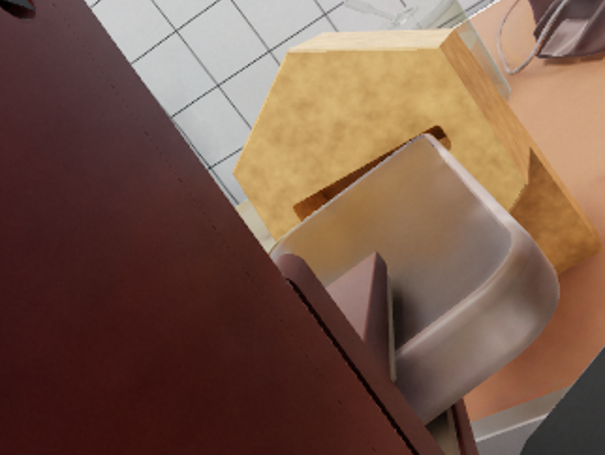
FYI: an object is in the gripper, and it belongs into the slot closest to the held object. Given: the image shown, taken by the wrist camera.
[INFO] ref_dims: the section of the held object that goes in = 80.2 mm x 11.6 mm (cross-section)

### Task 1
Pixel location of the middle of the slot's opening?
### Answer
(369, 178)
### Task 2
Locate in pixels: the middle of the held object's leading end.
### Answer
(356, 197)
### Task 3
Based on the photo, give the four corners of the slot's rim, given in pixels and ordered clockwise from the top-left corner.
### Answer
(291, 206), (438, 123), (454, 148), (305, 229)
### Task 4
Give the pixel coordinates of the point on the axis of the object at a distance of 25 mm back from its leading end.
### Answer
(355, 212)
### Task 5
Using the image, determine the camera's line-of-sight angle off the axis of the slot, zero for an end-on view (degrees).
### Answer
26
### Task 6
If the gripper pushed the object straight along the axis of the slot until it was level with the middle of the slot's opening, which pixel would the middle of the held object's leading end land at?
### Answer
(368, 179)
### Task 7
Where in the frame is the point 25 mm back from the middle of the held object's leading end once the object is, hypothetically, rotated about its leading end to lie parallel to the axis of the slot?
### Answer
(337, 224)
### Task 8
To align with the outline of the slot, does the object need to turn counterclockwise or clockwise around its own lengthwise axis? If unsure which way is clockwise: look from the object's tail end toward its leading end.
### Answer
Clockwise
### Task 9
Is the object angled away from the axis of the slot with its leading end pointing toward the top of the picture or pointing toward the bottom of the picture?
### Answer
Down
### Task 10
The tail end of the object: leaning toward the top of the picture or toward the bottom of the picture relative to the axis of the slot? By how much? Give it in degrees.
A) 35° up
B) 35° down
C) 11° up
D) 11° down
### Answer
C
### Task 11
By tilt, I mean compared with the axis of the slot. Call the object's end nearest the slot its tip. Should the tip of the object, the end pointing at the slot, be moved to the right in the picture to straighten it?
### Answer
Yes
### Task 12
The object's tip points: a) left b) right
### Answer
a
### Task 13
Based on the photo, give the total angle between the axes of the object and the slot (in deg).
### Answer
19
